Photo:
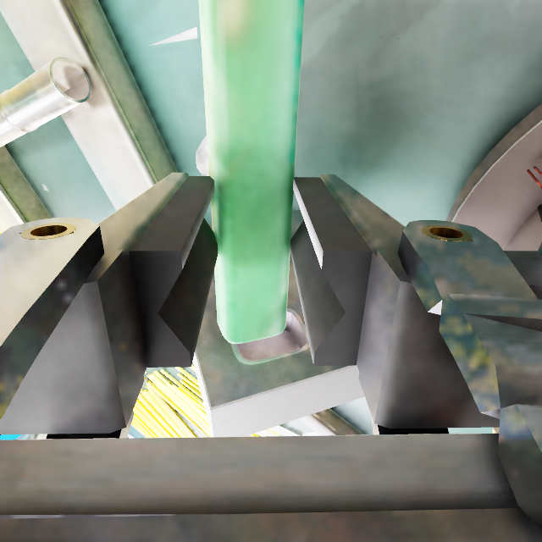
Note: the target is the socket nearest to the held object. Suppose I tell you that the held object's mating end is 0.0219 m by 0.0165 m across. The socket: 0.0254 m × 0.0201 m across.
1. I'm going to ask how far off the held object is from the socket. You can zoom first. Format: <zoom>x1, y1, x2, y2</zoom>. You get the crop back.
<zoom>100, 130, 420, 450</zoom>
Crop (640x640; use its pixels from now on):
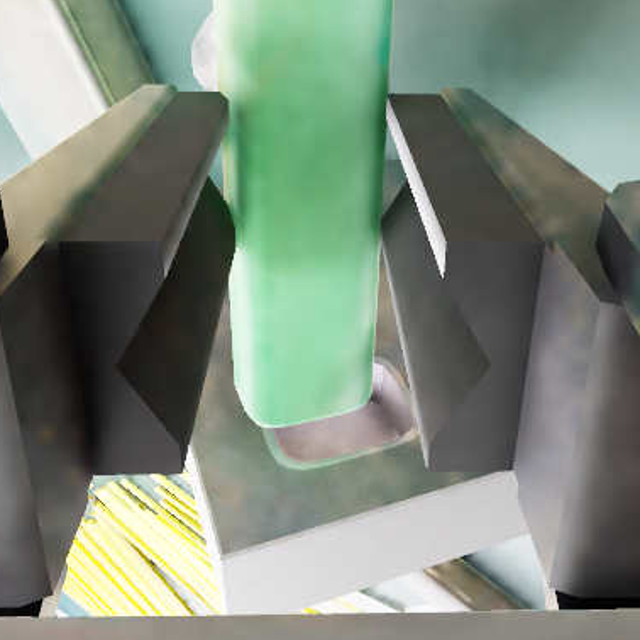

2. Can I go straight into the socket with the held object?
Not yet. Swing the held object's tail end 10.1° nearer to the camera, pivoting on its leading end. Move the held object 6.2 mm to the right and 4.0 mm further from the camera. Then guide it straight in.

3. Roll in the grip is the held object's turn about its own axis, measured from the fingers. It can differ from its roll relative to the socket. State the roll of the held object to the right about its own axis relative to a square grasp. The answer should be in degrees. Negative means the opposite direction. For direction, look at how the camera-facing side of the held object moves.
18.9

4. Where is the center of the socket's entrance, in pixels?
[337, 408]

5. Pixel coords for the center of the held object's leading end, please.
[302, 395]

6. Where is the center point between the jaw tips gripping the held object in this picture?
[309, 171]

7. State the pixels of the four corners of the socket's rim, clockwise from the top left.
[255, 386], [380, 356], [423, 432], [287, 470]

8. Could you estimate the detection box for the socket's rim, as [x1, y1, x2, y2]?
[255, 356, 423, 470]

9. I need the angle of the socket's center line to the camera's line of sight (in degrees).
41.6°

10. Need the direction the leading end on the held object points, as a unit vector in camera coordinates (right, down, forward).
[-0.02, 0.88, 0.48]

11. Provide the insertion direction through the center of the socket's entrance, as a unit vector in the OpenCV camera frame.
[-0.03, 0.78, 0.63]

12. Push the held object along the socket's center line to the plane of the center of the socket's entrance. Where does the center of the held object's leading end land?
[302, 425]
